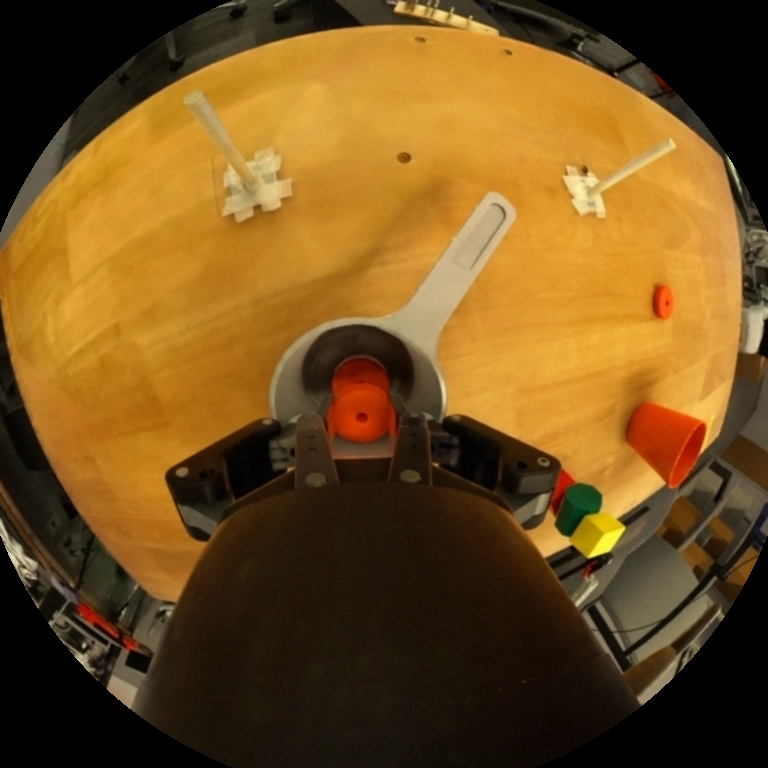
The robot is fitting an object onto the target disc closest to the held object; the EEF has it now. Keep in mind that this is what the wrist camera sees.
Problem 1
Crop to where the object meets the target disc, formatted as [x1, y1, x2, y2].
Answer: [300, 340, 430, 470]
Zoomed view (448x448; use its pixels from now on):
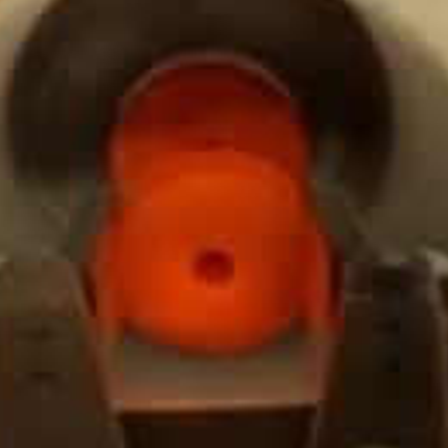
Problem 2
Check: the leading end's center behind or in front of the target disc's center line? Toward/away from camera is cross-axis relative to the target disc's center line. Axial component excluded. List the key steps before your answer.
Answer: Leading end at (211, 239), target disc at (209, 161)
Gap along the axis ≈ 7.6 mm
Pushed straight on, it lands at (210, 223)
Its miss has a component of 62.2 px away from the viewer
Scale that way ≈ 5.08 px/mm
Offset = 62.2 / 5.08 = 12.2 mm
Answer: behind
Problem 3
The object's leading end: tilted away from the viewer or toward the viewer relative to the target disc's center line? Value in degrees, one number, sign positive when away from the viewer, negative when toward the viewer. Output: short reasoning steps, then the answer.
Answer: If it were straight, the object would be seen about 24° from end-on
It's seen about 30° from end-on
Its tail end leans 30 - 24 = 6° away from the viewer, so its leading end points toward the viewer
Answer: -6
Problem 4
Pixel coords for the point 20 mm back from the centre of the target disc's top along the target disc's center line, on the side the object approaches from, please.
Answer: (211, 201)
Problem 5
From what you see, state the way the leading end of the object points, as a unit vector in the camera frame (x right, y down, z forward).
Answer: [-0.09, -0.43, 0.90]
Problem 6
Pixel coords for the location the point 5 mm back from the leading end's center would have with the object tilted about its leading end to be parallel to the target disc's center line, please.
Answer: (211, 251)
